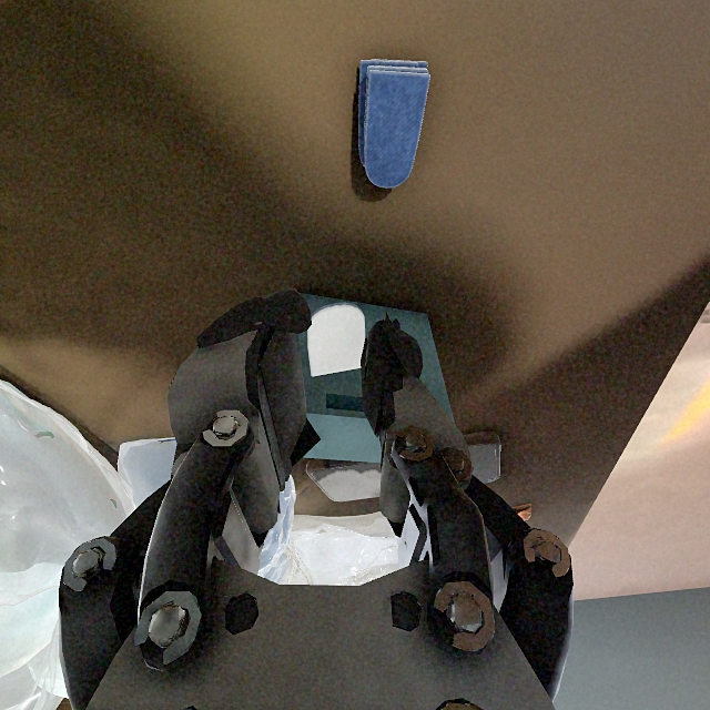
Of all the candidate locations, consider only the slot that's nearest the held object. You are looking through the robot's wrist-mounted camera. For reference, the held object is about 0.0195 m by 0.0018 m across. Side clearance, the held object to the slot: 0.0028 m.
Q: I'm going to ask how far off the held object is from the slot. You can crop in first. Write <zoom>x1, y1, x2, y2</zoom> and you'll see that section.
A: <zoom>230, 270, 440, 480</zoom>
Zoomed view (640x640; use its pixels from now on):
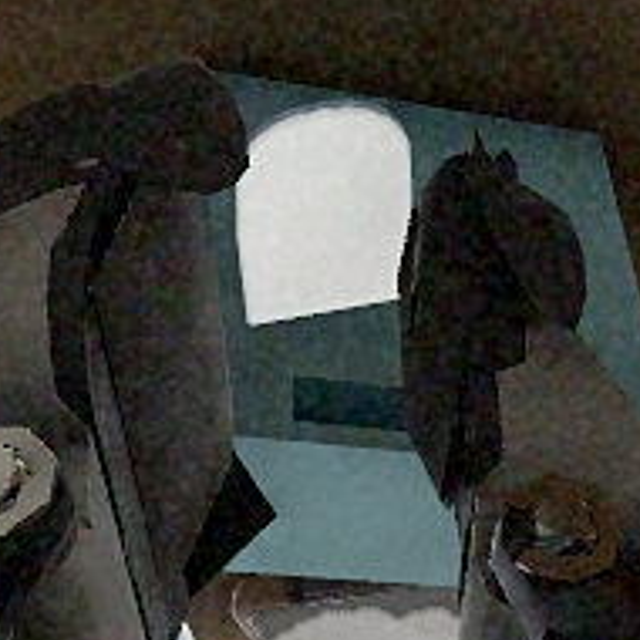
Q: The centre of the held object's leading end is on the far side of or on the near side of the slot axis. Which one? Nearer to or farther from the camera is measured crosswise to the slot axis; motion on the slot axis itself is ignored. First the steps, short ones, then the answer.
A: Leading end at (327, 306), slot at (380, 406)
Gap along the axis ≈ 24.5 mm
Pushed straight in, it lands at (286, 417)
Its miss has a component of 45.9 px to the near side
Scale that way ≈ 5.92 px/mm
Offset = 45.9 / 5.92 = 7.8 mm
=> near side
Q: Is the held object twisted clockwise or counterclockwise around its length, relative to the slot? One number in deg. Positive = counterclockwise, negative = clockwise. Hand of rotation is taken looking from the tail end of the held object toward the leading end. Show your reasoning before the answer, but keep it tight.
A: Across its leading end, its midline runs from (247, 320) to (405, 292)
Matched to the slot, that would run from (246, 307) to (407, 304)
So it's rolled about 11° counterclockwise
=> +11
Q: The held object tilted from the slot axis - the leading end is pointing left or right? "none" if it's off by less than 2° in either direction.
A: right
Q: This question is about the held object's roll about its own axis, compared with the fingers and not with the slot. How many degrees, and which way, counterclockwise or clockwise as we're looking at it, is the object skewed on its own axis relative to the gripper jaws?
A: 12 degrees counterclockwise
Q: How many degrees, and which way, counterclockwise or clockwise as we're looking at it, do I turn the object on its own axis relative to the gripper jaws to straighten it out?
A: 12 degrees clockwise
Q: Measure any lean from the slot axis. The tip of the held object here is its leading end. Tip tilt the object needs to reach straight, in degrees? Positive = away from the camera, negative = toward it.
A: -13°
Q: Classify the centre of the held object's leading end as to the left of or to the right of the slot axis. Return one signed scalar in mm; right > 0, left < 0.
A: -11.3
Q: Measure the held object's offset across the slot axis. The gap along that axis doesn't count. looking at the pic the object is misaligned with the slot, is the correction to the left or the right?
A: to the right
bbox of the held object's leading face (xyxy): [246, 285, 407, 326]
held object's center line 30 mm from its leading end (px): (322, 152)
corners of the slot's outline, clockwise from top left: (292, 375), (463, 394), (468, 438), (292, 420)
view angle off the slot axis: 37°
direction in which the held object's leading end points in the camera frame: [-0.02, 0.54, 0.84]
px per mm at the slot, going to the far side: 5.7
